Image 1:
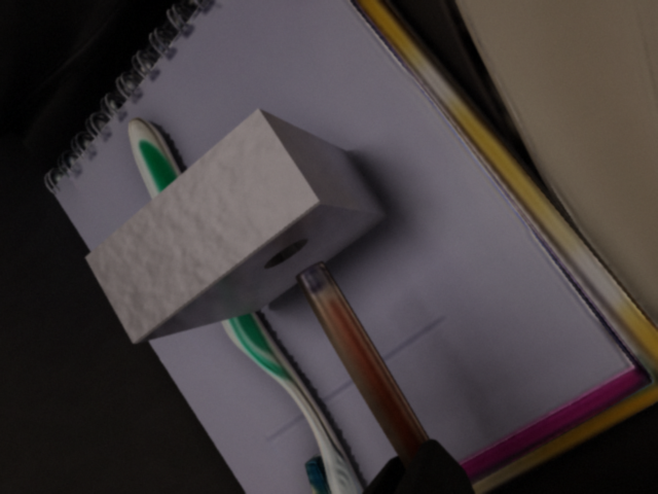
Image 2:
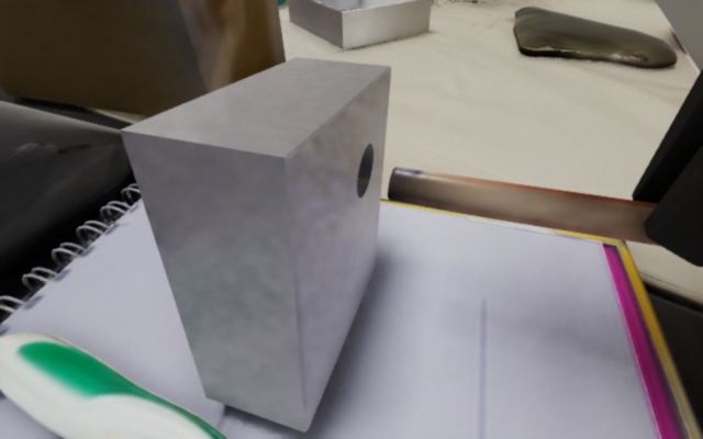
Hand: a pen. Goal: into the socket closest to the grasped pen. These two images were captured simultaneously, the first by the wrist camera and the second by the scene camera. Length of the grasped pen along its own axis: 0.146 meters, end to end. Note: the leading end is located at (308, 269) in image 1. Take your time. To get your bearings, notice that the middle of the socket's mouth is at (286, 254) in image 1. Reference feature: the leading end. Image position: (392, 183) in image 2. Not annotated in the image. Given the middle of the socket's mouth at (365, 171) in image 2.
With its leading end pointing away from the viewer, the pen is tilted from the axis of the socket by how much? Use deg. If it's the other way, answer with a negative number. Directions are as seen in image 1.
1
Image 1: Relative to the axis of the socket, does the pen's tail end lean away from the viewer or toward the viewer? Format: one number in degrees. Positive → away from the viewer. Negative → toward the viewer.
-1
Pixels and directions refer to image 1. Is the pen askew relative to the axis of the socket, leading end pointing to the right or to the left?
right
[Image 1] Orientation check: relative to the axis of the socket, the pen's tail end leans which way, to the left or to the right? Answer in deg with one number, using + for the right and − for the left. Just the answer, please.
-2
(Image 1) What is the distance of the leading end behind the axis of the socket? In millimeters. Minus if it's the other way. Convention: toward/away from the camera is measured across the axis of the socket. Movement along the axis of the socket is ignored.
2.4
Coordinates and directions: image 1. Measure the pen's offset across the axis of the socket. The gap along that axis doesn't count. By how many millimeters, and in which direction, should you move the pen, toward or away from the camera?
2.4 mm toward the camera
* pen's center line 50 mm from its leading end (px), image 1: (403, 429)
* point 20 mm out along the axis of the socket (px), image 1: (324, 314)
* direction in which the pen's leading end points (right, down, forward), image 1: [-0.51, -0.84, 0.20]
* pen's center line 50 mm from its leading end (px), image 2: (608, 217)
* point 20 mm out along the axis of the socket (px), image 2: (444, 184)
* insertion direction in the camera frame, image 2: [-0.95, -0.19, 0.24]
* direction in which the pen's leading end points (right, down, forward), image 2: [-0.94, -0.18, 0.27]
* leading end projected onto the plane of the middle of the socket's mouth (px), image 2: (367, 179)
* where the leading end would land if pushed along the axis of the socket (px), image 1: (296, 249)
